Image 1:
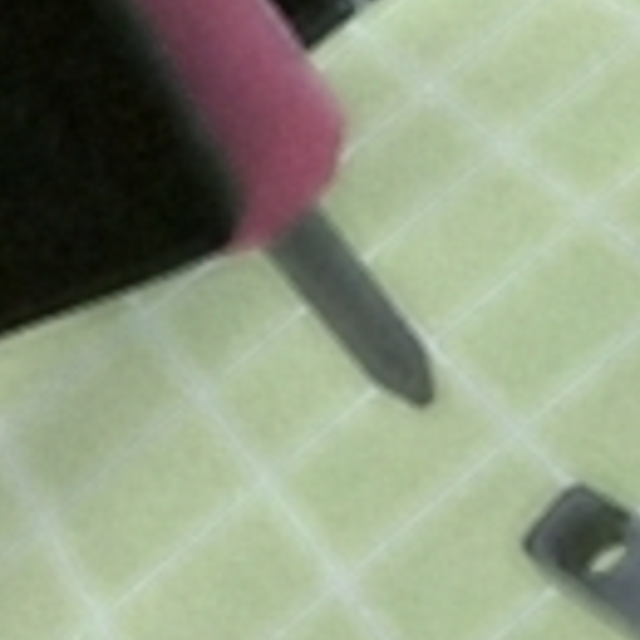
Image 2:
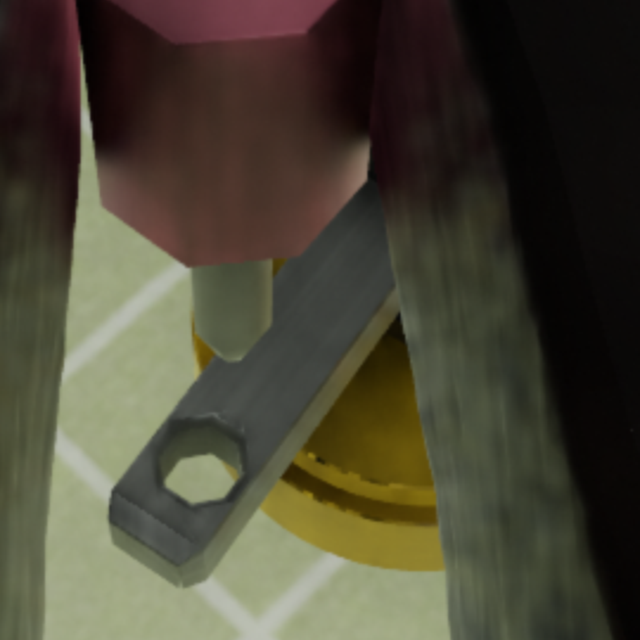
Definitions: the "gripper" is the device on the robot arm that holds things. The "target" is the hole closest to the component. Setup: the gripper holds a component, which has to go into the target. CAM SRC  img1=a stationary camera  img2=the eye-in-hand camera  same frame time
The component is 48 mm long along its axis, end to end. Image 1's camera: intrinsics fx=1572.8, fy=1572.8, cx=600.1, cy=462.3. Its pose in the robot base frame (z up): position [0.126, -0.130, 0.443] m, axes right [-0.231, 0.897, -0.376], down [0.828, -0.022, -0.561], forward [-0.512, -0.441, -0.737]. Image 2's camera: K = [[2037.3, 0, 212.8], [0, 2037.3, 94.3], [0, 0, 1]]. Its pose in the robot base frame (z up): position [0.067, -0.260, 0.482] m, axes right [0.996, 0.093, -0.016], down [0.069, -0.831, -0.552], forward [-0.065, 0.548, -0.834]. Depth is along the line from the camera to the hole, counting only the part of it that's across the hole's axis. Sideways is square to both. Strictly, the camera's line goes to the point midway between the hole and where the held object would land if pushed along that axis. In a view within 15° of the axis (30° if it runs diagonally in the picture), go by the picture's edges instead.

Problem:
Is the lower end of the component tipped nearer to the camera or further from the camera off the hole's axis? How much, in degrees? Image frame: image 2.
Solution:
further, 1°

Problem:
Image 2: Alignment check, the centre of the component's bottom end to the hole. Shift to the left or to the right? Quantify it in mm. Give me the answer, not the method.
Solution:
left, 2.6 mm

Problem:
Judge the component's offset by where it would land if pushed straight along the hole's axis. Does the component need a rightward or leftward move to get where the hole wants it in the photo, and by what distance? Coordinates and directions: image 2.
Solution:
Leftward, 2.6 mm

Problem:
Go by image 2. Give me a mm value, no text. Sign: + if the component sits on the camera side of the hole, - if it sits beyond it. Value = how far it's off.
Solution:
3.4

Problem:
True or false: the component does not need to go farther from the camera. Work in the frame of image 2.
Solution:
False

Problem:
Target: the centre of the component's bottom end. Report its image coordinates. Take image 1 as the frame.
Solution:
(426, 400)

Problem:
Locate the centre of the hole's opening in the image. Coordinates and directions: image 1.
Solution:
(593, 540)

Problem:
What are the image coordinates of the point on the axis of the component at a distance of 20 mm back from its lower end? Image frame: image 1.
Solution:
(296, 236)

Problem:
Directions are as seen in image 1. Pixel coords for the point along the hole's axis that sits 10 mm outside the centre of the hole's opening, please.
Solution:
(550, 481)

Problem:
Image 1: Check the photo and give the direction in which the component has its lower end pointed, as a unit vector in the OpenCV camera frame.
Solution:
[0.39, 0.56, 0.73]

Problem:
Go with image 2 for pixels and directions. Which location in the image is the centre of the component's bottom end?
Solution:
(232, 348)

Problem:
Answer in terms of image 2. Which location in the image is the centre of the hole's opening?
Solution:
(200, 461)

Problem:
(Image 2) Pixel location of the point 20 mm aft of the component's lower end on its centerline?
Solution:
(229, 201)

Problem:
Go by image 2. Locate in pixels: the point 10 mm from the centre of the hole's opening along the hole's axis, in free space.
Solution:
(197, 407)

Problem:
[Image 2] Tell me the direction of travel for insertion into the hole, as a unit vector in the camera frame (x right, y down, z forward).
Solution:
[0.02, 0.55, 0.83]

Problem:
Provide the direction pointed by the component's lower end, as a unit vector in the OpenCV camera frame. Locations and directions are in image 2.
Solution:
[0.02, 0.54, 0.84]

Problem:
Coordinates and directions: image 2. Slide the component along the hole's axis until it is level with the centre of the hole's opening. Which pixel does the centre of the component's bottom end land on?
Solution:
(235, 500)

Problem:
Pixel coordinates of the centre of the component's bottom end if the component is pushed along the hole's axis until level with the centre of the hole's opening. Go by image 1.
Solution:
(556, 568)
